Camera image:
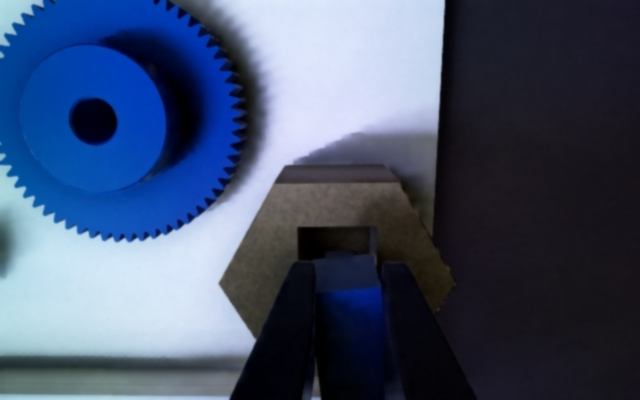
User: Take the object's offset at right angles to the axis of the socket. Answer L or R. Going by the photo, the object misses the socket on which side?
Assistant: R

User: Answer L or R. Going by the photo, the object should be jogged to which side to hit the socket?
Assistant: L

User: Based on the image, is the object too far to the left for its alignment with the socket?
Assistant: No

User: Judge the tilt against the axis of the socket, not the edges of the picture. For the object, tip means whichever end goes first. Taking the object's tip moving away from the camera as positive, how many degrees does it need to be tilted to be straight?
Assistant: 2°

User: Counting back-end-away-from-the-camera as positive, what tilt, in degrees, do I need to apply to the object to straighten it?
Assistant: -2 degrees

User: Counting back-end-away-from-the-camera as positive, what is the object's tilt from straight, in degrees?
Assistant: 2 degrees

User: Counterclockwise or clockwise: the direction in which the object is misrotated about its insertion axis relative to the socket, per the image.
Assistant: counterclockwise

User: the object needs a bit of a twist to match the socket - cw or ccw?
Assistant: cw

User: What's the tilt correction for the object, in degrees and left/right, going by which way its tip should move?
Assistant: 2° left
